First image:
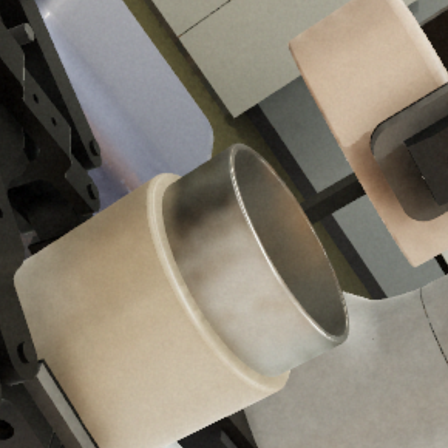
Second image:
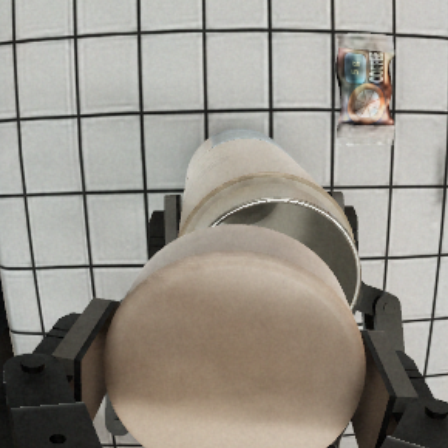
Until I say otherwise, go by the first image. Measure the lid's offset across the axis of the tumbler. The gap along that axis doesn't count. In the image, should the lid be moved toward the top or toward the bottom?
Bottom

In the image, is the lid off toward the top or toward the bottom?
Top

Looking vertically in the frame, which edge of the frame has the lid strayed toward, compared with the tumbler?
The top edge

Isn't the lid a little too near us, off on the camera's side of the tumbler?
No

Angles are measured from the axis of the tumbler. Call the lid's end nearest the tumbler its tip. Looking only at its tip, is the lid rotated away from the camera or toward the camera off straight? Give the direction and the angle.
Toward the camera, 5°

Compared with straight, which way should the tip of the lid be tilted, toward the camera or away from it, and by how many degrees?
Away from the camera, 5°
